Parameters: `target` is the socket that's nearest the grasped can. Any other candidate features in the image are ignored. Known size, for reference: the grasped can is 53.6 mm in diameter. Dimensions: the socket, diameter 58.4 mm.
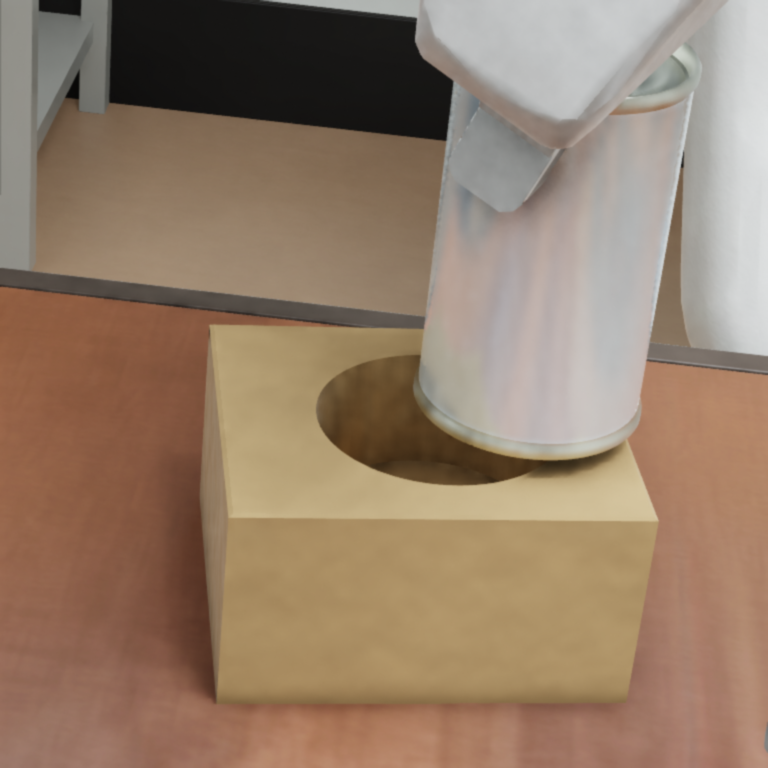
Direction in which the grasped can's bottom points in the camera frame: [-0.10, 0.86, 0.50]
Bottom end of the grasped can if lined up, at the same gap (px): [442, 395]
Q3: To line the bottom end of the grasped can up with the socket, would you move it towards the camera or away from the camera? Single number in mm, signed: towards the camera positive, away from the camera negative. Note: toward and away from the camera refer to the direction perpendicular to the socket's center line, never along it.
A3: 2.7
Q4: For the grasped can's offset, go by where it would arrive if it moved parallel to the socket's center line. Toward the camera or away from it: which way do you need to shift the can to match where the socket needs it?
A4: Toward
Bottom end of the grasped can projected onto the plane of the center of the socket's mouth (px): [523, 422]
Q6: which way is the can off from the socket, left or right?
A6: right
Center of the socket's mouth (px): [439, 417]
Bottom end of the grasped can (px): [526, 400]
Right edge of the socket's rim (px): [563, 433]
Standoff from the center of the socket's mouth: 5.9 mm
